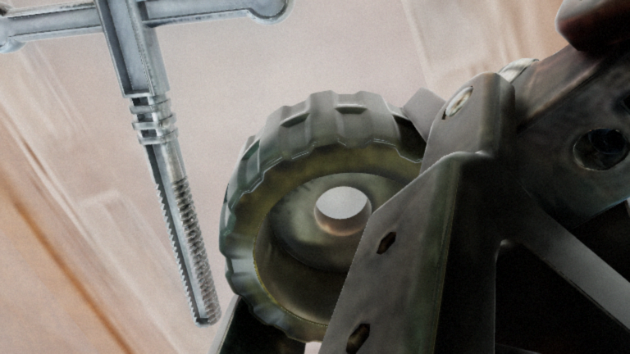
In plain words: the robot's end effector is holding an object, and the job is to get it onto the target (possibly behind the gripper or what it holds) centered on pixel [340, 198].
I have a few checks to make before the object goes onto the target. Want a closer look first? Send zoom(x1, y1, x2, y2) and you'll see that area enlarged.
zoom(210, 24, 540, 354)
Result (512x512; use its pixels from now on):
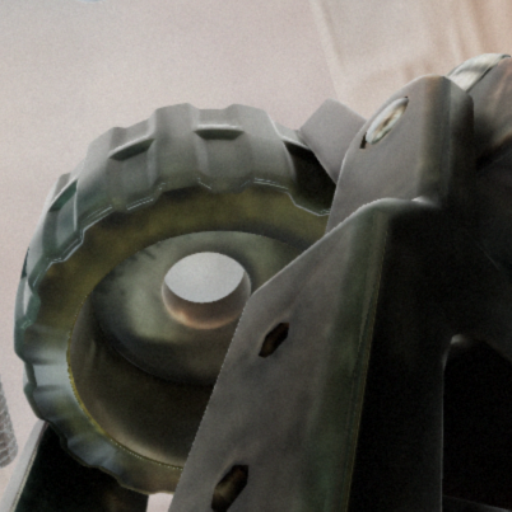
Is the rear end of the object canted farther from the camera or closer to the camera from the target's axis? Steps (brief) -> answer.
Leading end at (202, 264)
20 mm back along its center line: (210, 325)
If it were straight, that would be at (199, 316)
The difference has a component of 8.1 px farther from the camera
At about 5.7 px/mm, that's 8.1 / 5.7 = 1.4 mm
Its rear end leans asin(1.4 / 20) = 4° that way, so its leading end points closer to the camera
Answer: Farther
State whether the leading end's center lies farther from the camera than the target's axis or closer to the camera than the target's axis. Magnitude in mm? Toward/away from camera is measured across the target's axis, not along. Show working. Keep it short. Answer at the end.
Leading end at (202, 264), target at (202, 271)
Gap along the axis ≈ 3.2 mm
Pushed straight on, it lands at (203, 257)
Its miss has a component of 13.5 px closer to the camera
Scale that way ≈ 4.88 px/mm
Offset = 13.5 / 4.88 = 2.8 mm
Answer: 2.8 mm closer
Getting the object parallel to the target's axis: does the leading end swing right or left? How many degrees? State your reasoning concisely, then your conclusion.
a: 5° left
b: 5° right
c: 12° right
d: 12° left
Leading end at (202, 264)
20 mm back along its center line: (210, 325)
If it were straight, that would be at (199, 316)
The difference has a component of 11.7 px right
At about 6.48 px/mm, that's 11.7 / 6.48 = 1.8 mm
Its rear end leans asin(1.8 / 20) = 5° that way, so its leading end points left
Answer: b
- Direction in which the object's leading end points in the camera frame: [-0.01, -0.44, 0.90]
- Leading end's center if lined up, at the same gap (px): (202, 278)
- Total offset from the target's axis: 2.8 mm
